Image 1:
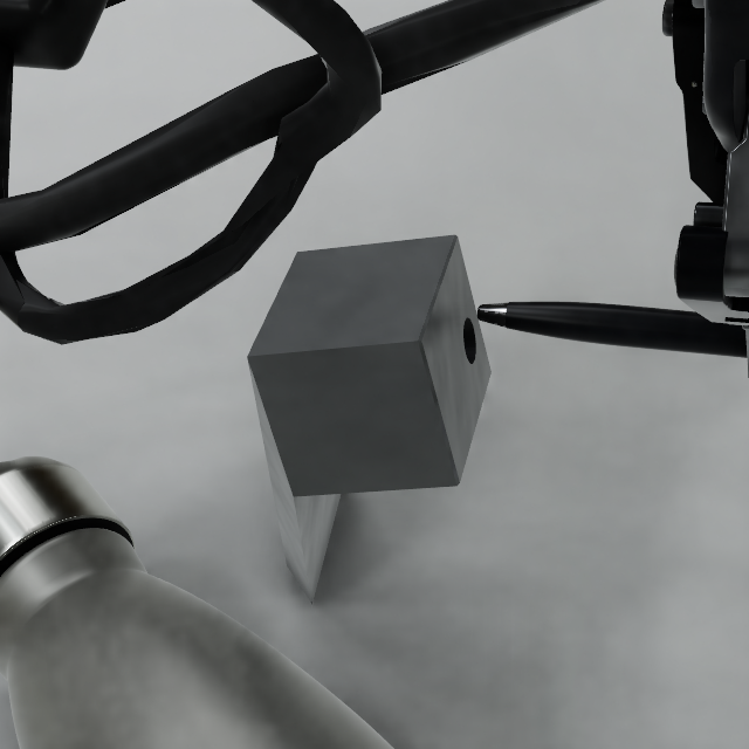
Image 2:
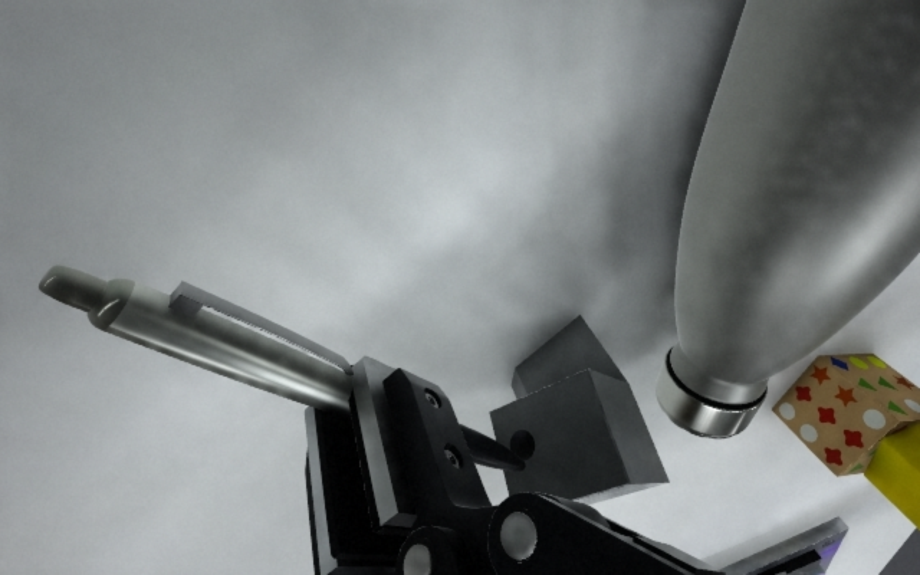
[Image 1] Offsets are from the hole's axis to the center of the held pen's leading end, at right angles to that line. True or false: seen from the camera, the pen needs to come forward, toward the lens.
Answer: False
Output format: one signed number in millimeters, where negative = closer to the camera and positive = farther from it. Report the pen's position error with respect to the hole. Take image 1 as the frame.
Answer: -4
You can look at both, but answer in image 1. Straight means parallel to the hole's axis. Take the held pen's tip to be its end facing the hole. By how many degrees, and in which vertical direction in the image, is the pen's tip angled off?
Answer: 11° up
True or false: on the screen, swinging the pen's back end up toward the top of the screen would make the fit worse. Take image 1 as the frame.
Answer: False
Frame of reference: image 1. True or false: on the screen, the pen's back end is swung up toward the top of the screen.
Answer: False
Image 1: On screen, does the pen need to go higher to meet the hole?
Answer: No
